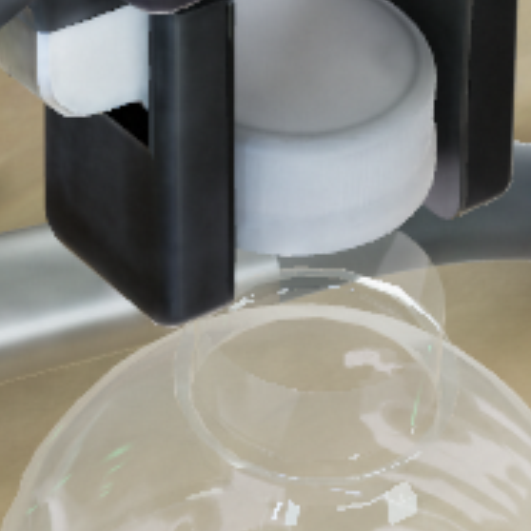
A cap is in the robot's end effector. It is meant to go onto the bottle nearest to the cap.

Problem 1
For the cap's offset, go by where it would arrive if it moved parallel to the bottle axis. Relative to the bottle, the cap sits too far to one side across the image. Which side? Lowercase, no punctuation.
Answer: left

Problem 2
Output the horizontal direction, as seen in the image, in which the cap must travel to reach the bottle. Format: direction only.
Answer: right

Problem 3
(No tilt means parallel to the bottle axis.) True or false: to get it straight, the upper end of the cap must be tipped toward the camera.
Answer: True

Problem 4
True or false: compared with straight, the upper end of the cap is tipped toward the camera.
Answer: False
